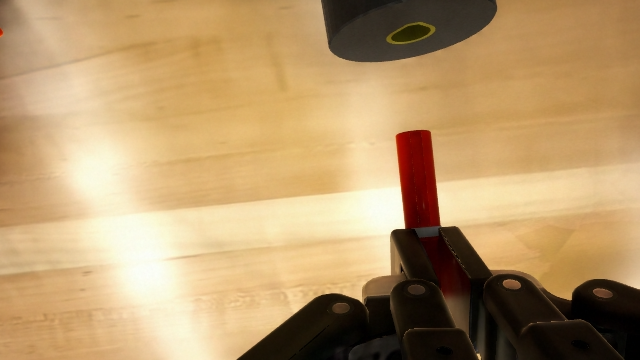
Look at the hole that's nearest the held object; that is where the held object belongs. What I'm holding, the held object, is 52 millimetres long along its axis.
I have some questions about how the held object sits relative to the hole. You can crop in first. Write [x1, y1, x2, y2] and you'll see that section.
[300, 0, 620, 320]
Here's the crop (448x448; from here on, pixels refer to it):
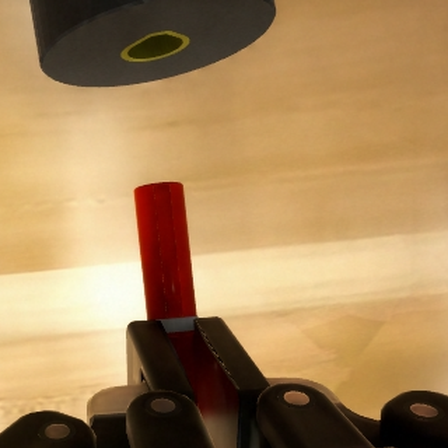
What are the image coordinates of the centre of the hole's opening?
(155, 46)
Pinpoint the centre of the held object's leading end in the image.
(158, 186)
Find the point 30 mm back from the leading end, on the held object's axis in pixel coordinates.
(172, 316)
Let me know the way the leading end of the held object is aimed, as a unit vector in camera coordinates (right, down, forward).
[-0.09, -0.99, 0.09]
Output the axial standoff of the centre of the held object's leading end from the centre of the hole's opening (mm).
32.2 mm
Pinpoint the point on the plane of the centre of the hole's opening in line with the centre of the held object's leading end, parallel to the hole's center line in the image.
(134, 51)
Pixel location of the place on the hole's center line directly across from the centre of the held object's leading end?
(179, 181)
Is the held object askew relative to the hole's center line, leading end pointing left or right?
right
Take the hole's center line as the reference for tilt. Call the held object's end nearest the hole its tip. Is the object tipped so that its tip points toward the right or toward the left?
Its tip points toward the right.
